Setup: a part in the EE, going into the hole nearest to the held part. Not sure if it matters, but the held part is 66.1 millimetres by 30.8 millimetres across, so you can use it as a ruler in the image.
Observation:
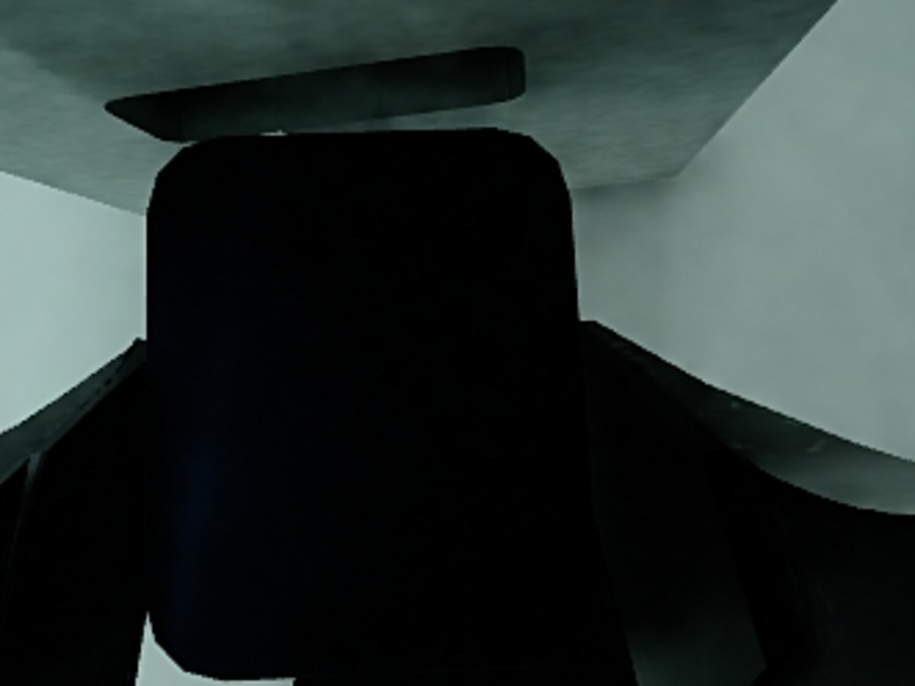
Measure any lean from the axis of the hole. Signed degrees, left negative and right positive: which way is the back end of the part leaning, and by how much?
-3°
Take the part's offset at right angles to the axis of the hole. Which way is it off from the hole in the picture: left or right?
Right
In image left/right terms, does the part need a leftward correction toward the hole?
Yes
